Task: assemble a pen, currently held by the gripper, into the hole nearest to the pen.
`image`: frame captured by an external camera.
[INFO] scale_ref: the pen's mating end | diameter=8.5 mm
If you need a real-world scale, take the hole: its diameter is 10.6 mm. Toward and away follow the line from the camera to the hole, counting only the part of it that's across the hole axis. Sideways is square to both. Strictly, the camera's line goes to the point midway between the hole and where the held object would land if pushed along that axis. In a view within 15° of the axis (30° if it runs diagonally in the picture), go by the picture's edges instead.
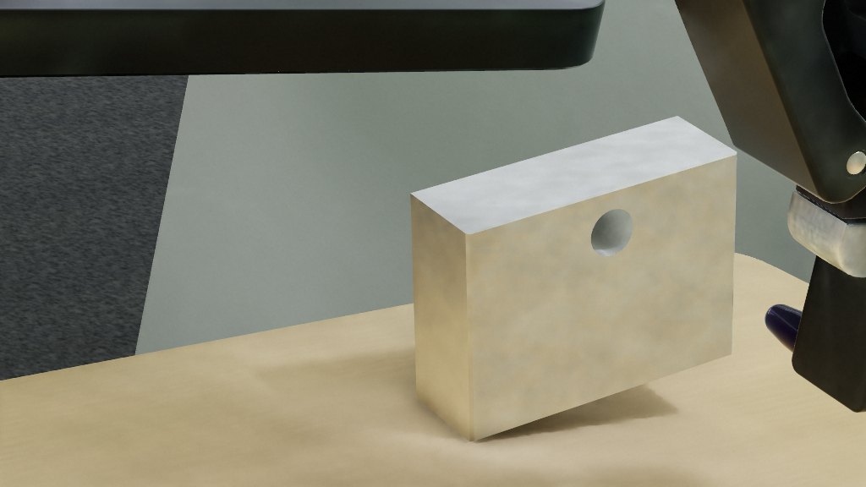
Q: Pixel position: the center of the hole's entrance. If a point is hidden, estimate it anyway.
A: (612, 232)
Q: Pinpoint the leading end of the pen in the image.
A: (773, 314)
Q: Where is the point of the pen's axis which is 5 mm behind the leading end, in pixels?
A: (788, 325)
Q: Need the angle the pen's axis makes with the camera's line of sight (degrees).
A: 46 degrees
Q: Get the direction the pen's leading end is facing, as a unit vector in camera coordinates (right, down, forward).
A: [-0.51, -0.39, 0.77]
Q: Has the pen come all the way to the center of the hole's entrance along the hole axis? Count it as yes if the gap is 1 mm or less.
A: no
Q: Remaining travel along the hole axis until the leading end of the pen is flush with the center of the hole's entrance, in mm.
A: 53.5 mm
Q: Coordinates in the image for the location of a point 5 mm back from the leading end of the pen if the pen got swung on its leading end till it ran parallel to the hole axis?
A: (788, 324)
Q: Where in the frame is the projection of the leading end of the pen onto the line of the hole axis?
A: (766, 337)
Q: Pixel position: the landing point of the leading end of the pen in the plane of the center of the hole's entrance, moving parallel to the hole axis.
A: (617, 210)
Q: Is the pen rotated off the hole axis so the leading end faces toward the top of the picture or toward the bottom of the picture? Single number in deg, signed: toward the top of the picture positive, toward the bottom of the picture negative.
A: 0
